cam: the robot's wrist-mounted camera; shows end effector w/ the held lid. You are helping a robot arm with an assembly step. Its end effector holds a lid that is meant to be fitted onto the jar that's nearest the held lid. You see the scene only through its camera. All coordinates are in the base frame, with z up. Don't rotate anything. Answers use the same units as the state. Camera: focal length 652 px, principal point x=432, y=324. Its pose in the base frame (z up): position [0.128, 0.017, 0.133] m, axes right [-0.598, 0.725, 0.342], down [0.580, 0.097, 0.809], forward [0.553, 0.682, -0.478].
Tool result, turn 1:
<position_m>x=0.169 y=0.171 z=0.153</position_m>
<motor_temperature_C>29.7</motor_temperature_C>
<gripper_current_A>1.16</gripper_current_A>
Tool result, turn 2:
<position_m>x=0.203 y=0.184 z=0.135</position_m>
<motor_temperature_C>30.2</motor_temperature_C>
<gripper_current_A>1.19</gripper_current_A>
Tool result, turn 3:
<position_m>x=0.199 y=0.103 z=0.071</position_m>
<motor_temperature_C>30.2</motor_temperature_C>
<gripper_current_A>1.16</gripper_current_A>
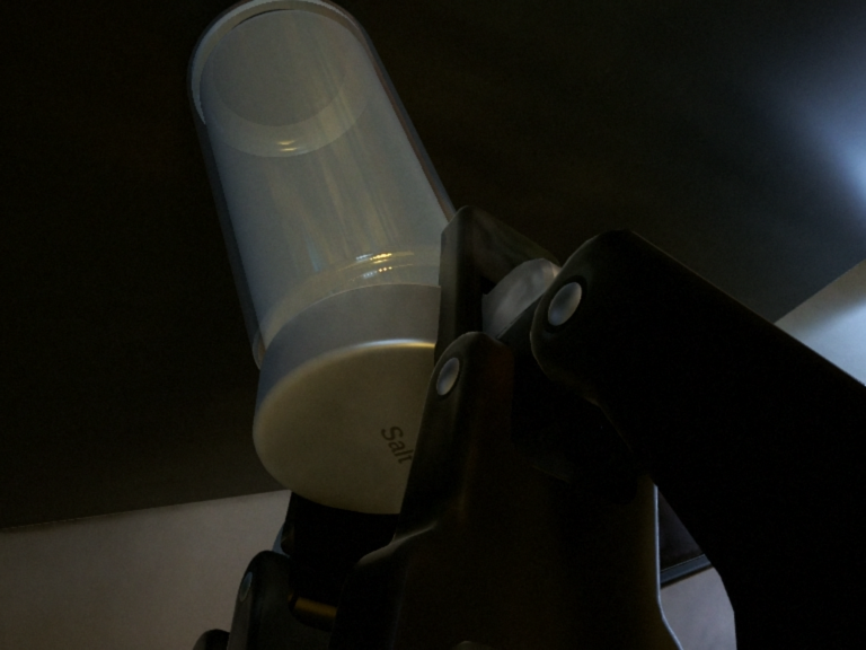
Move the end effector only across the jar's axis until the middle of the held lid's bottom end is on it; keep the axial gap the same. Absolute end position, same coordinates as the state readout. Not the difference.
x=0.199 y=0.103 z=0.071
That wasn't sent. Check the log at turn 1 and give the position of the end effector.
x=0.169 y=0.171 z=0.153
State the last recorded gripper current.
1.16 A
